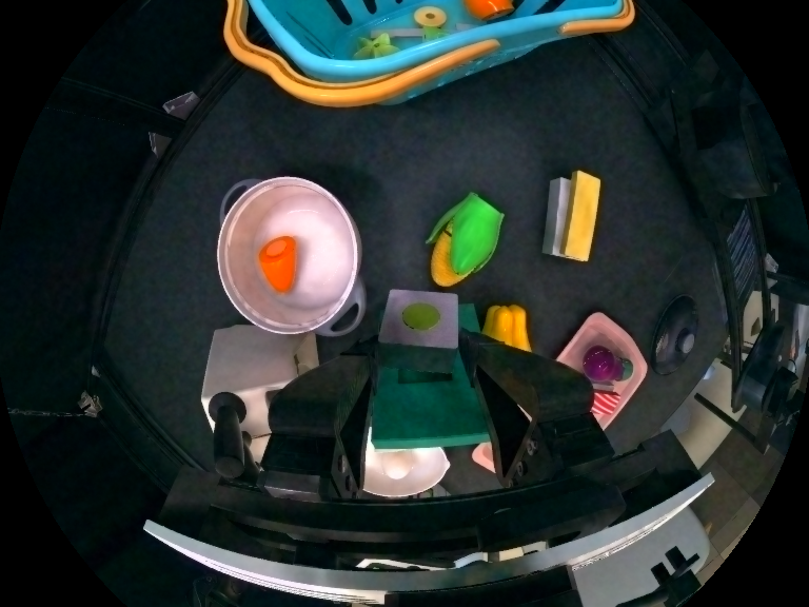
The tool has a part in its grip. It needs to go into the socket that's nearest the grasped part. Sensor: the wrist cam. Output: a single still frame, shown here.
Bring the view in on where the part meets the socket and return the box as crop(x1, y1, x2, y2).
crop(330, 280, 500, 450)
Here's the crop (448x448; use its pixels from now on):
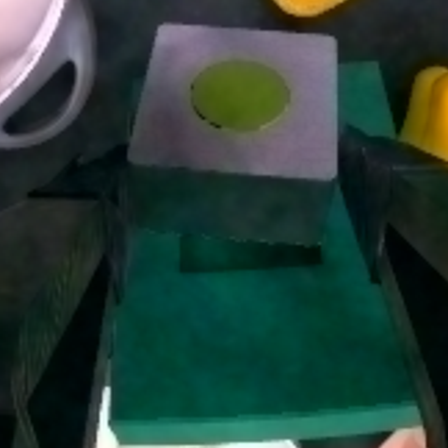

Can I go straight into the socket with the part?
Not yet. Tilt the part's tail end 4 degrees left, pivoting on its leading end. Roll it 8 degrees counterclockwise, as seen from its tail end. Move the part 2 mm right and 15 mm away from the camera. Then push it straight in.

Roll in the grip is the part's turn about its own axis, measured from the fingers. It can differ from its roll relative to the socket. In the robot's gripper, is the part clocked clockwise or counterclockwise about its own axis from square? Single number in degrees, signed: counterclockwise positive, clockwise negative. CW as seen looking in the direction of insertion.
-9

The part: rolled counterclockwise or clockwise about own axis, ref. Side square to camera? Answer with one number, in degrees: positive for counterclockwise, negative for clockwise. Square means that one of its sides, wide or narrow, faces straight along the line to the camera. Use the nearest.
-3
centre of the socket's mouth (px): (247, 206)
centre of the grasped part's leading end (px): (237, 165)
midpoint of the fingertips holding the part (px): (233, 153)
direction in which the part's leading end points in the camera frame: [0.02, 0.73, 0.69]
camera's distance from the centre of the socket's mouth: 19.1 cm
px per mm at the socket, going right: 3.9
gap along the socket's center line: 35 mm
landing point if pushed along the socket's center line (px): (243, 256)
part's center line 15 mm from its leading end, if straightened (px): (233, 115)
